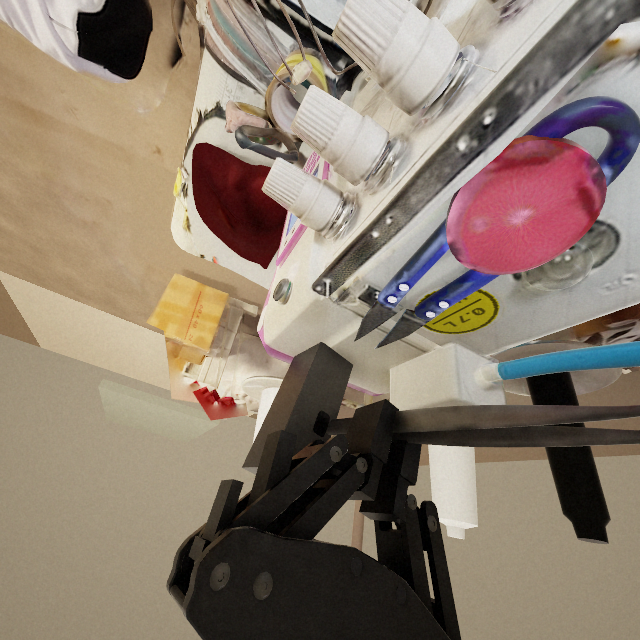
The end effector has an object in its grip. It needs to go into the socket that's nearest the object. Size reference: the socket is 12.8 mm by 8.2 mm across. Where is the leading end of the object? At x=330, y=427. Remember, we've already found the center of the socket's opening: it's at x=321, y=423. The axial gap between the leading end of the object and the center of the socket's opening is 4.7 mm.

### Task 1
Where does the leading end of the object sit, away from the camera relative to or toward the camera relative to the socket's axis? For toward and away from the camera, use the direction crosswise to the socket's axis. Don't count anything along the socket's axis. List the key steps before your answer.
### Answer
Leading end at x=330, y=427, socket at x=321, y=423
Gap along the axis ≈ 4.7 mm
Pushed straight in, it lands at x=325, y=428
Its miss has a component of 2.5 px away from the camera
Scale that way ≈ 1.51 px/mm
Offset = 2.5 / 1.51 = 1.7 mm
=> away
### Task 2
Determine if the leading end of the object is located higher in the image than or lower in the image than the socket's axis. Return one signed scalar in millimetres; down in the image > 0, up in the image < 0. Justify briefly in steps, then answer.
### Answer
Leading end at x=330, y=427, socket at x=321, y=423
Gap along the axis ≈ 4.7 mm
Pushed straight in, it lands at x=325, y=428
Its miss has a component of 5.1 px down in the image
Scale that way ≈ 1.98 px/mm
Offset = 5.1 / 1.98 = 2.6 mm
=> +2.6
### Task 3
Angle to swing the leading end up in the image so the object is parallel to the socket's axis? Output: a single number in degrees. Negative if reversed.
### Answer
-4
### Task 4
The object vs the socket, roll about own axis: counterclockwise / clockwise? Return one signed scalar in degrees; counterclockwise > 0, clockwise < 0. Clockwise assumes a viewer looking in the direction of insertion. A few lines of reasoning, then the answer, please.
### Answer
Across its leading end, its midline runs from x=327, y=434 to x=333, y=420
Matched to the socket, that would run from x=327, y=434 to x=333, y=419
So it's rolled about 2° clockwise
=> -2
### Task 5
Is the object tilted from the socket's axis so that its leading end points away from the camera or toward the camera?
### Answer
away
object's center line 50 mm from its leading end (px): x=392, y=426
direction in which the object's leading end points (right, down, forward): [-0.45, 0.31, 0.84]
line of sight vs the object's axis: 28°
